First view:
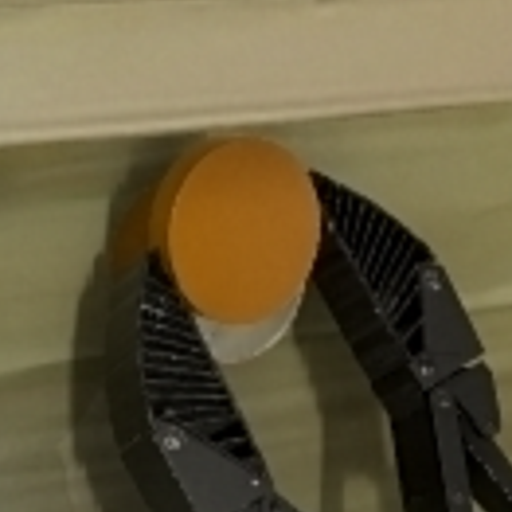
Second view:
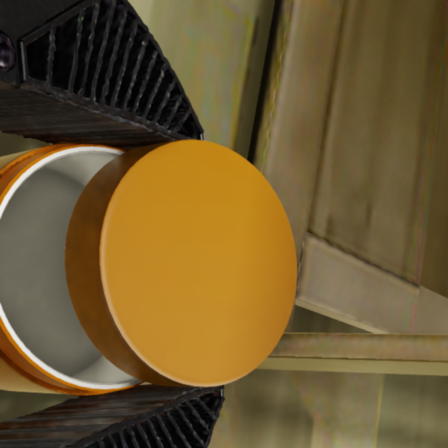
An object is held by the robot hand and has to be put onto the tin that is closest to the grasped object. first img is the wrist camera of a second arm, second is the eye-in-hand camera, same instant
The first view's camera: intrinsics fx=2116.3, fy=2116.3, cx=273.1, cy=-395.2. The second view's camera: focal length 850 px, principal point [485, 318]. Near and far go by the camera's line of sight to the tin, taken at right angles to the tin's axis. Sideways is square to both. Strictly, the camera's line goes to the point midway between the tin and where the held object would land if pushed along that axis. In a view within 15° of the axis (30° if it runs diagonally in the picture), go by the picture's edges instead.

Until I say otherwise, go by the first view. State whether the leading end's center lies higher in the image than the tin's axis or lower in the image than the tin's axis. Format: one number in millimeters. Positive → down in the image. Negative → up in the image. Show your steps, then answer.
Leading end at [225, 226], tin at [236, 273]
Gap along the axis ≈ 1.6 mm
Pushed straight on, it lands at [222, 225]
Its miss has a component of 43.5 px up in the image
Scale that way ≈ 3.6 px/mm
Offset = 43.5 / 3.6 = 12.1 mm
Answer: -12.1
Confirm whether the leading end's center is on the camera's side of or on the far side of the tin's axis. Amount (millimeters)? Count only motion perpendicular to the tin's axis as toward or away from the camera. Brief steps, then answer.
The first view: leading end at [225, 226], tin at [236, 273]
The second view: leading end at [176, 266], tin at [111, 268]
Let g be the gap along the axis, d the offset away from the first view's camera, and s the offset downward in the first view
s ≈ -12.1 mm
In the first view it looks -6.4 mm out along the axis: 0.56 g + 0.83 d + 0.01 s = -6.4
In the second view it looks 13.0 mm out along the axis: 0.58 g - 0.5 d - 0.64 s = 13.0
Solving: g = 1.6 mm, d = -8.6 mm
Answer: 8.6 mm to the camera's side
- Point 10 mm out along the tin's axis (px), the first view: [255, 278]
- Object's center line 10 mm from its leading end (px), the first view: [244, 230]
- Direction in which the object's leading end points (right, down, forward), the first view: [-0.56, 0.12, 0.82]
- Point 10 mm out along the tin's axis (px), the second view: [142, 265]
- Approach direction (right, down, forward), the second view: [-0.86, 0.02, 0.52]
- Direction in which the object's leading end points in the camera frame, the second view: [-0.86, 0.01, 0.52]
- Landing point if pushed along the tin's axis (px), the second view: [171, 266]
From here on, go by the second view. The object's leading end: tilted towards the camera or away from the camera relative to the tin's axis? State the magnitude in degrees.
0°
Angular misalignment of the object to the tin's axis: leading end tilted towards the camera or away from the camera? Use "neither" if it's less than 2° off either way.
neither
